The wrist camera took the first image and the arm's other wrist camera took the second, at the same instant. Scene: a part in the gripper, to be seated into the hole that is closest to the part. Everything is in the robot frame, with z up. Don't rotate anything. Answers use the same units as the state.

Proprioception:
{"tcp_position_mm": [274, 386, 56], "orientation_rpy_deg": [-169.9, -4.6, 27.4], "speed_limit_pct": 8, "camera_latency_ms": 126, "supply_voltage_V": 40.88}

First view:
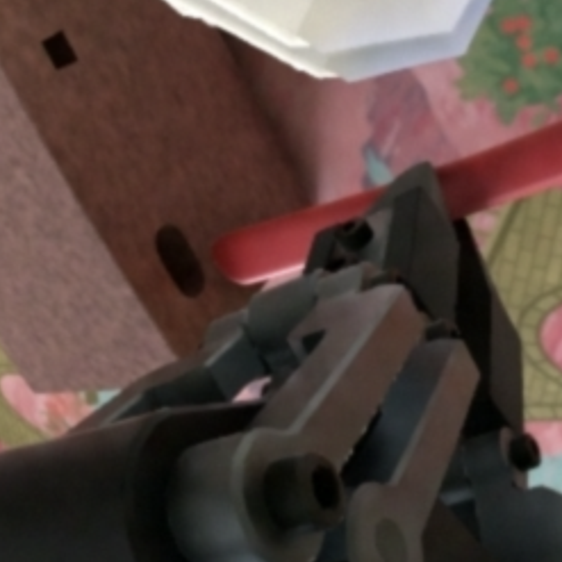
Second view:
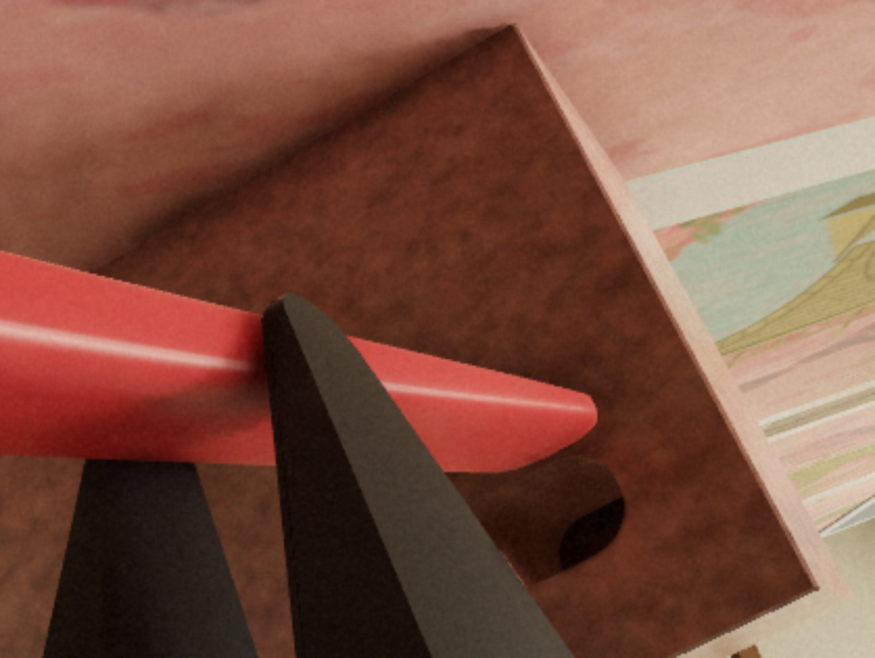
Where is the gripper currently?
[274, 386, 56]
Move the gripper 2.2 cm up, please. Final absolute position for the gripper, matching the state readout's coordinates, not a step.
[274, 386, 78]
